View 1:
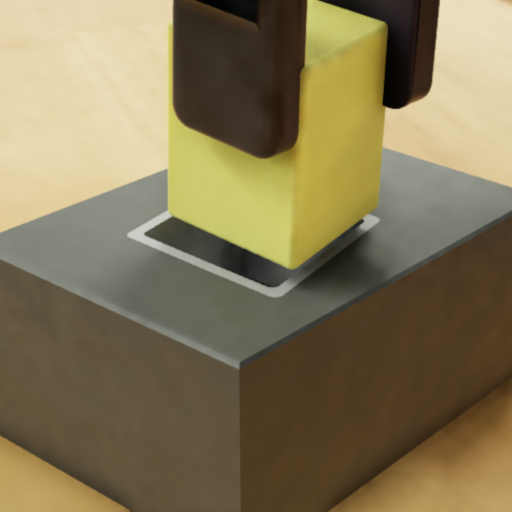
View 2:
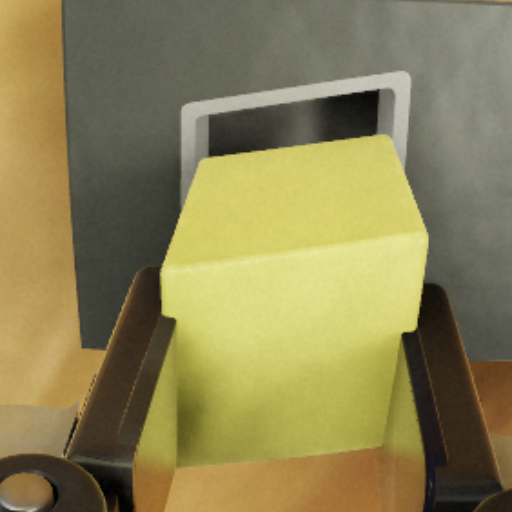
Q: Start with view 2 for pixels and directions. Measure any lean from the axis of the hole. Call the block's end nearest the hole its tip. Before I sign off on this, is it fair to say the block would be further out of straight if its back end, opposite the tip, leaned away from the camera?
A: Yes
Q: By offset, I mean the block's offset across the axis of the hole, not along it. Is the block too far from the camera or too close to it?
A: Too far from the camera, by 4.1 mm.
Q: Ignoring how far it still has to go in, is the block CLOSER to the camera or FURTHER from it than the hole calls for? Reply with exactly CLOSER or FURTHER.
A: FURTHER
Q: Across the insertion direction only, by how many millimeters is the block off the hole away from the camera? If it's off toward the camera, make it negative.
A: +4.1 mm
